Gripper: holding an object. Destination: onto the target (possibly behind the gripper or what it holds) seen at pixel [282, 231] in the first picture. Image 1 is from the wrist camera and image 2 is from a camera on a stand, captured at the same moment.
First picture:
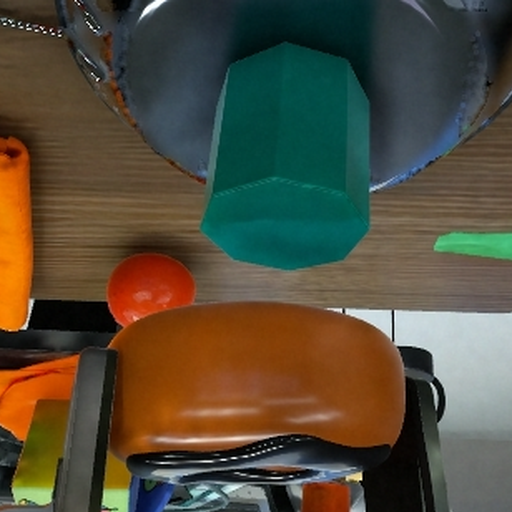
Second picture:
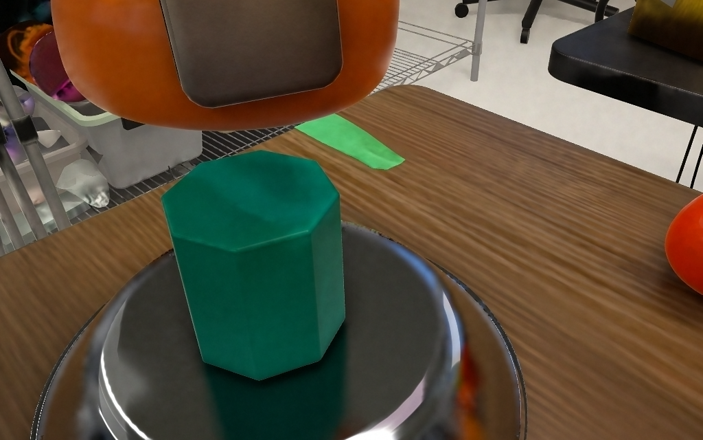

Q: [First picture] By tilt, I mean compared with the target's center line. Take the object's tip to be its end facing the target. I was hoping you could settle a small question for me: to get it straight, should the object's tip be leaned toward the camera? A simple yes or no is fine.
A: No
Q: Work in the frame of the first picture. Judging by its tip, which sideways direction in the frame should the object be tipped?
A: Right
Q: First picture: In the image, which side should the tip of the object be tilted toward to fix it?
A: Right
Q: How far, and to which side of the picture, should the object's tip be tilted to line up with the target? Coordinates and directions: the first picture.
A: 4° to the right
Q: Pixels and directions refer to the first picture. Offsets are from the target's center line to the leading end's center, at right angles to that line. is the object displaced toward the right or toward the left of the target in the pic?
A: toward the left
